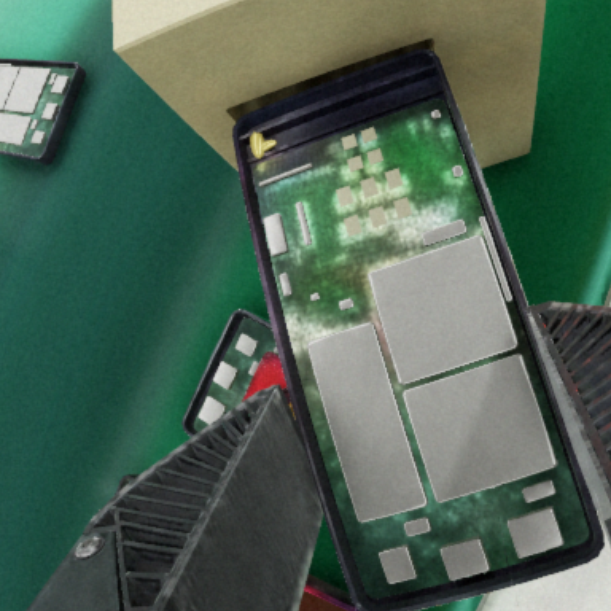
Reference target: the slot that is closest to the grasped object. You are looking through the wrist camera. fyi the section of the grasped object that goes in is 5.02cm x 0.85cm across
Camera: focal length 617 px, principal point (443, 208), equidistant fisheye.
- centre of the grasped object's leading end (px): (333, 88)
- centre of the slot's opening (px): (331, 82)
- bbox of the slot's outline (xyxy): [224, 37, 437, 126]
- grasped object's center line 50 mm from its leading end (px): (393, 297)
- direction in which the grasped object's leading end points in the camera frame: [-0.30, -0.90, 0.31]
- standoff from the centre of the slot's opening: 3.3 mm
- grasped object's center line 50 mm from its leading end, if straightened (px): (393, 296)
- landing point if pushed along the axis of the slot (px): (330, 77)

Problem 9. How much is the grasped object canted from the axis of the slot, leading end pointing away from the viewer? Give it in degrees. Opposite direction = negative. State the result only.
0

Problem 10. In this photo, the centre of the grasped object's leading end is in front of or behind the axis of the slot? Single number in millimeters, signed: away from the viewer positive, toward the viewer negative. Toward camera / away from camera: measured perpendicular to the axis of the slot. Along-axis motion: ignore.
-2.3

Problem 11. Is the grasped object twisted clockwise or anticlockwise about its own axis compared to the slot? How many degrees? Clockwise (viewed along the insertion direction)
anticlockwise, 3 degrees

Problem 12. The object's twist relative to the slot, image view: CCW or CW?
CCW
